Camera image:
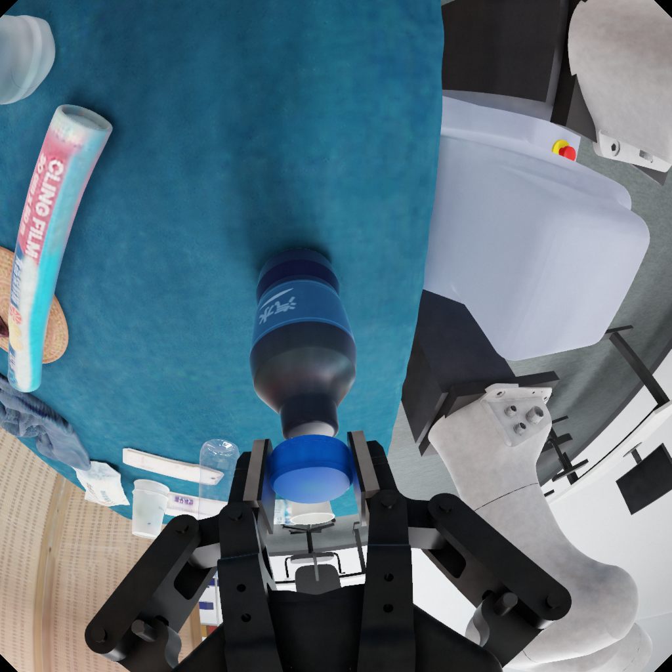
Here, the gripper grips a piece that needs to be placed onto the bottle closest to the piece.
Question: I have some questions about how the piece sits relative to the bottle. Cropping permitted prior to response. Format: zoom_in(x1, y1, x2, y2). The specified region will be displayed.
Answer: zoom_in(230, 370, 360, 500)
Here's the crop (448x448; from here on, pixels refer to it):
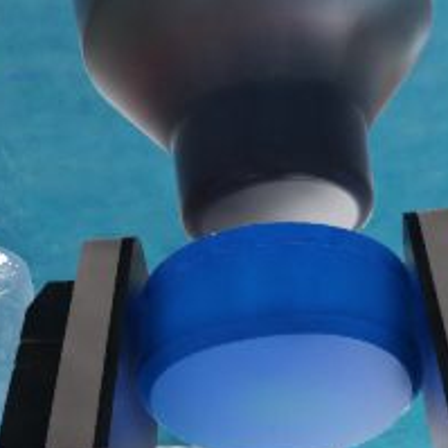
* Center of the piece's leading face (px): [277, 303]
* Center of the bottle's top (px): [278, 223]
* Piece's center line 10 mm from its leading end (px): [282, 368]
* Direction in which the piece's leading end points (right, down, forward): [-0.11, -0.52, 0.85]
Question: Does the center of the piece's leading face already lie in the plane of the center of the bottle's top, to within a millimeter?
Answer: No
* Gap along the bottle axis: 16.8 mm
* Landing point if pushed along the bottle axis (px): [264, 193]
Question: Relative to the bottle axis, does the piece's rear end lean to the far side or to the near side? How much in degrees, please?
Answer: 11 degrees to the near side
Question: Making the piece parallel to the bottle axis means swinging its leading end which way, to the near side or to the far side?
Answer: Near side
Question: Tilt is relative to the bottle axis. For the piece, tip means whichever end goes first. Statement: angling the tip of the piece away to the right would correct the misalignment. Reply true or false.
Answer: false
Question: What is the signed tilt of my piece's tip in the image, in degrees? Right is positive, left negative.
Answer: 2°
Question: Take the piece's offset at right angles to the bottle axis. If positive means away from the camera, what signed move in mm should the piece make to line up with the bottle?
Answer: +8.6 mm
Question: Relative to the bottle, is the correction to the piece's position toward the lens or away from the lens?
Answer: Away from the lens
